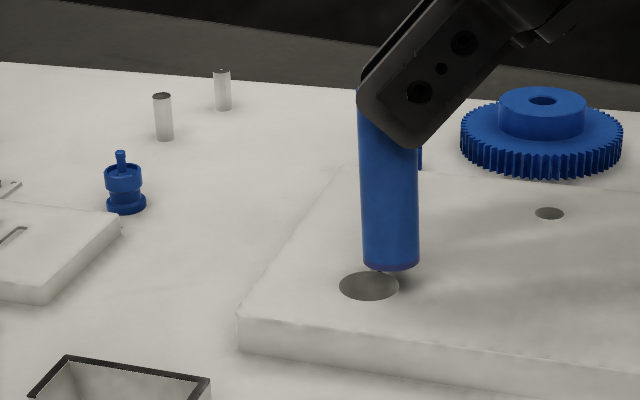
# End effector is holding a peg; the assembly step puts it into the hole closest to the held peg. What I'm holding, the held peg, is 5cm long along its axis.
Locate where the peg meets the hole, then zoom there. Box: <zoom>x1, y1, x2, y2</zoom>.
<zoom>300, 80, 540, 320</zoom>
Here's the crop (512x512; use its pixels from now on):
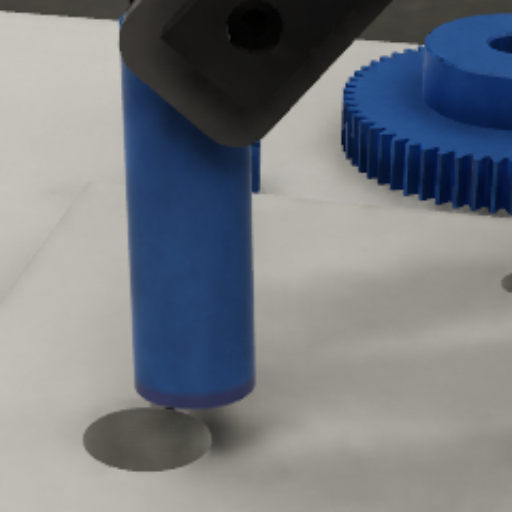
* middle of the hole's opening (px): (147,438)
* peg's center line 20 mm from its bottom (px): (190,244)
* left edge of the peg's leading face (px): (134,388)
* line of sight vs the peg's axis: 67.0 degrees
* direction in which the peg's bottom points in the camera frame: [0.05, 0.94, 0.33]
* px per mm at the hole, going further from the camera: 3.8
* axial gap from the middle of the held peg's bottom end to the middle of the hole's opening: 6.5 mm
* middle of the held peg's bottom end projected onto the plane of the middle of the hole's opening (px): (194,430)
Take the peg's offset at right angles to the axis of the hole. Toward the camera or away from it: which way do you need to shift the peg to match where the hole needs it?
Toward
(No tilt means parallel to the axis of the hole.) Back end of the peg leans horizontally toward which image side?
Left
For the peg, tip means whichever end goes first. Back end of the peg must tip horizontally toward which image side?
Right
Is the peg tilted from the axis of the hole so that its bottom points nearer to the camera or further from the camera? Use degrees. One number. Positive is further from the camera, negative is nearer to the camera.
-5.9
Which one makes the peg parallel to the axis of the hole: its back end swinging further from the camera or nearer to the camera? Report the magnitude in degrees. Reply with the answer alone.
5.9 degrees nearer
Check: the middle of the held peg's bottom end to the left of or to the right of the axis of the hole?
right
